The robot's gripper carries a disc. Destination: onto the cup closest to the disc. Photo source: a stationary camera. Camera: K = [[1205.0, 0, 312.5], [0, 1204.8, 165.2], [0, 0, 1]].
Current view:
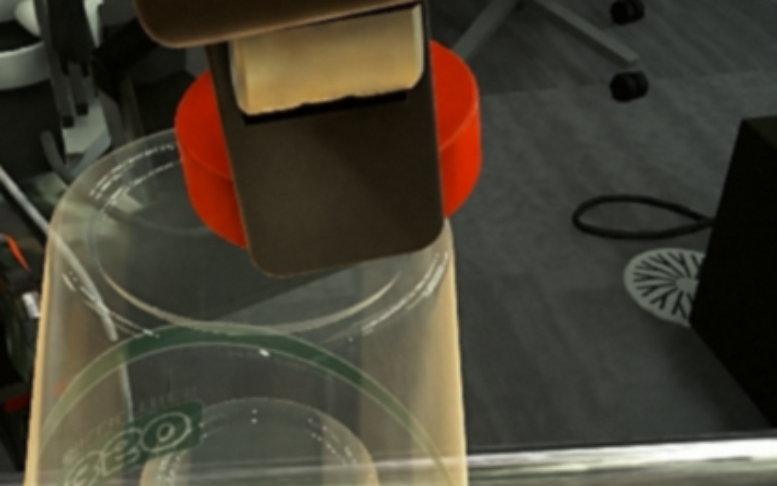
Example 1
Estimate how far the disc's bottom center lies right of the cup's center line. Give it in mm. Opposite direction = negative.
+10
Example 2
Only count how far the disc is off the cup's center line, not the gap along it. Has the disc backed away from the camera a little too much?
Yes
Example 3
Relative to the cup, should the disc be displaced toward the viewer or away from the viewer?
Toward the viewer
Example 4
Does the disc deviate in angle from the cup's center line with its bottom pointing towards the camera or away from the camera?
away
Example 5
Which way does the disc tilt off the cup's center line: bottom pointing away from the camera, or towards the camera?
away
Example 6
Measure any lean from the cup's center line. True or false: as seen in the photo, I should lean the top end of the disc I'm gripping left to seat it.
False
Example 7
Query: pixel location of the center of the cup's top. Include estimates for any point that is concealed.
(251, 233)
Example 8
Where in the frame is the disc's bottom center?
(333, 167)
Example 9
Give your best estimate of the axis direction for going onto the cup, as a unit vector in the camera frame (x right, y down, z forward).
[-0.04, 0.84, 0.54]
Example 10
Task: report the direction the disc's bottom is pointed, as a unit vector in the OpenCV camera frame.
[0.12, 0.81, 0.57]
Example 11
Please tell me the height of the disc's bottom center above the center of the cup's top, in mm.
10 mm
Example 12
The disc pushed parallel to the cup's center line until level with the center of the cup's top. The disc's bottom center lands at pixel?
(330, 229)
